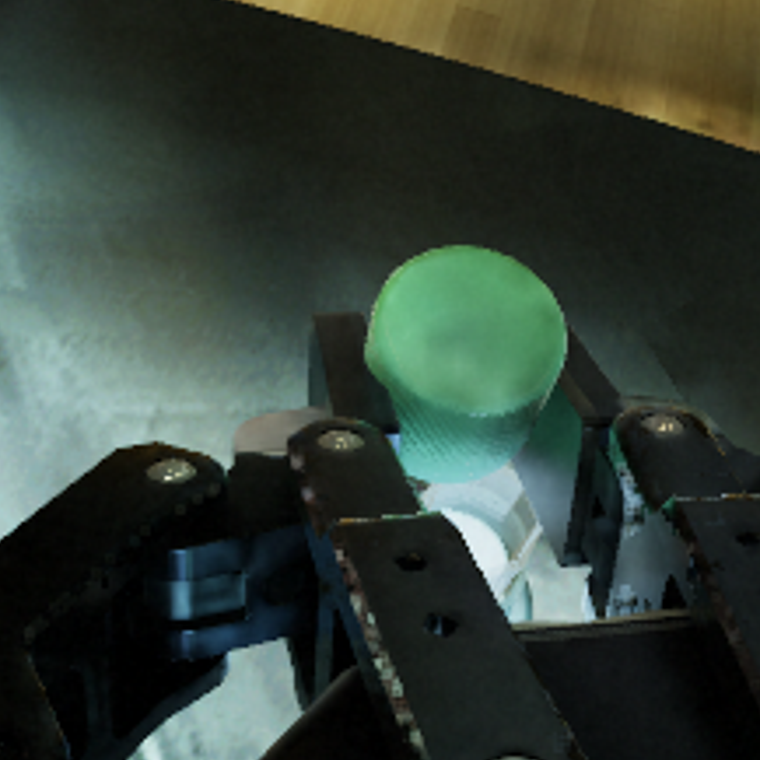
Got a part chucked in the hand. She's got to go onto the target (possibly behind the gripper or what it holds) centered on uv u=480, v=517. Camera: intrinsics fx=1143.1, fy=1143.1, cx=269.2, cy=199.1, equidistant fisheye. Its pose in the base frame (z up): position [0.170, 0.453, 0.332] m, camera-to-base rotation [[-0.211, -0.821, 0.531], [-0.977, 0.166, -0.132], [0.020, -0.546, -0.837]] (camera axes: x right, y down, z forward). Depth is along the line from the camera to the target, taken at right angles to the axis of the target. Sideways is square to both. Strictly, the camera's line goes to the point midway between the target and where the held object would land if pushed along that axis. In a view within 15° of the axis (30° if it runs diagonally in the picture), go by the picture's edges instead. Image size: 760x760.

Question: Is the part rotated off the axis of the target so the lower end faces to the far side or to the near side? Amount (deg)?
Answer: Near side, 2°
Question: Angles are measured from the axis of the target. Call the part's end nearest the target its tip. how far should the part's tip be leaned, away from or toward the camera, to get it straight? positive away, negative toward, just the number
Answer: +2°
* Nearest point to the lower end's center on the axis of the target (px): x=509, y=471
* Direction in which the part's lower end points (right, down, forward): [-0.03, 0.58, 0.81]
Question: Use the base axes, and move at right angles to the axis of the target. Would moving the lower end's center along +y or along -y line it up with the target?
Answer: -y
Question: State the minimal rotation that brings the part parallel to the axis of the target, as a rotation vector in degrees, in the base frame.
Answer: [-1, -3, 0]
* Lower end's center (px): x=444, y=403
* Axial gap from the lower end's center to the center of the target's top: 22 mm
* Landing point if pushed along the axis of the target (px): x=422, y=456
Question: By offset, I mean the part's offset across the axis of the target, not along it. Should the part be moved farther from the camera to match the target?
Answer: No
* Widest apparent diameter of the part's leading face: 174 px
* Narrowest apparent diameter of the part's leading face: 155 px
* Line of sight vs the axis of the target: 20°
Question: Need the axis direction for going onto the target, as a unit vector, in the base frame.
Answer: [0.00, 0.00, -1.00]
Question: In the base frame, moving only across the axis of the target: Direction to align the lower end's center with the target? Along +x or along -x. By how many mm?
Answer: -x, 12 mm
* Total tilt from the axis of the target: 3°
